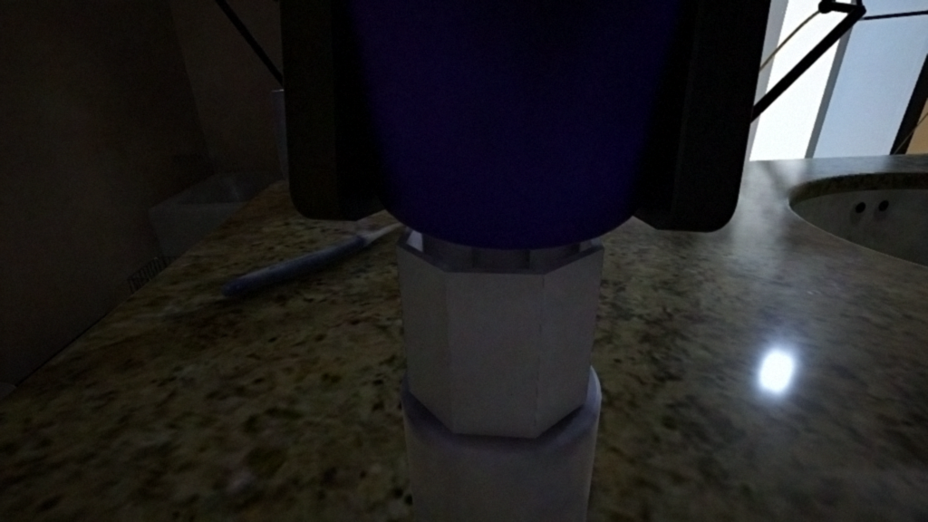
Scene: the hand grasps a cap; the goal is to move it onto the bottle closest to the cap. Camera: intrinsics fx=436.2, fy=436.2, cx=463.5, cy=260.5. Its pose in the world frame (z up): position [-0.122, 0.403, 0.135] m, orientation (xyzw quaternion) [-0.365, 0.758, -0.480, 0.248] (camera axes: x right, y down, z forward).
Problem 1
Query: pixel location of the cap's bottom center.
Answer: (506, 187)
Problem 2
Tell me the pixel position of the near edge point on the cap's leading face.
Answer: (505, 260)
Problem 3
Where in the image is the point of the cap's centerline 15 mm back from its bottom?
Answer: (511, 75)
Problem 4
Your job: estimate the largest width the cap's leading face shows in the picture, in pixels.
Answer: 262
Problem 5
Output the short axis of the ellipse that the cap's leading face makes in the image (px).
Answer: 116
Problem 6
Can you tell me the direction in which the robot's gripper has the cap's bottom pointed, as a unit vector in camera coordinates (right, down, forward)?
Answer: [0.01, 0.82, 0.57]
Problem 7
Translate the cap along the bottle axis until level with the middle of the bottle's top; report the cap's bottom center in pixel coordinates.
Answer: (505, 234)
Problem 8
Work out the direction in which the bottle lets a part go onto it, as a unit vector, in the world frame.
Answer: [0.00, 0.00, -1.00]
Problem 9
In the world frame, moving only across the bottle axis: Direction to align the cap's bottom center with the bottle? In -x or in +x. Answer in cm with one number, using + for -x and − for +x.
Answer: -0.18
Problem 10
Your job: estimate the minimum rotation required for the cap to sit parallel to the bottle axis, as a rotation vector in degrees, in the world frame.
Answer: [6, 9, 0]
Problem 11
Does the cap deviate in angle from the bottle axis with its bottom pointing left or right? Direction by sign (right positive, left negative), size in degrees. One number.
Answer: -1
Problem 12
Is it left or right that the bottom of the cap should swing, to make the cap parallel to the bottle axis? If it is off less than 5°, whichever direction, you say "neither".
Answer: neither
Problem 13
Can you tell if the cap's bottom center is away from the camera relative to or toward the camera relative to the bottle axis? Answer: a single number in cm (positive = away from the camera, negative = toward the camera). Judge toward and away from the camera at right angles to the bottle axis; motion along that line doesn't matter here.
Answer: -0.16
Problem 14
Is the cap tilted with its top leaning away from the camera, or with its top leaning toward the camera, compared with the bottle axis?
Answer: Toward
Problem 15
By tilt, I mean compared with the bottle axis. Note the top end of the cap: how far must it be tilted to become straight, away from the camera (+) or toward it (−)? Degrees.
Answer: 10°
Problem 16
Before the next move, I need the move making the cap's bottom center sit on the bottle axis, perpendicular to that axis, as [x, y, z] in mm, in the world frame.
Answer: [1.8, -0.4, 0.0]
